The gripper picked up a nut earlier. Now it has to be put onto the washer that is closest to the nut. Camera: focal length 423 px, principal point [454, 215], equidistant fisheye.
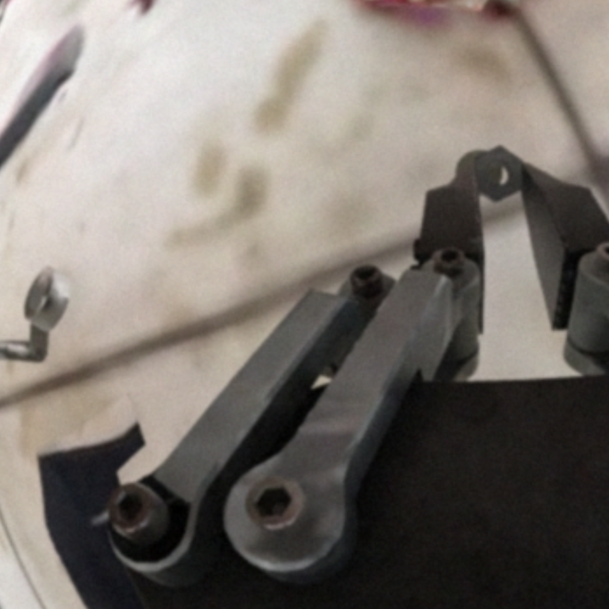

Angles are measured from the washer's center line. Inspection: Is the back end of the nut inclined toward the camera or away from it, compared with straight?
The back end is inclined 11° toward the camera.

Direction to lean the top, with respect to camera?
Away from the camera.

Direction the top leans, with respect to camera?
Toward the camera.

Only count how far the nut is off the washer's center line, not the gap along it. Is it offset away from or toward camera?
Toward

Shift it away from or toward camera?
Away

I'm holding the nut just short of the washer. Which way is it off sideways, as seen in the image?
Right.
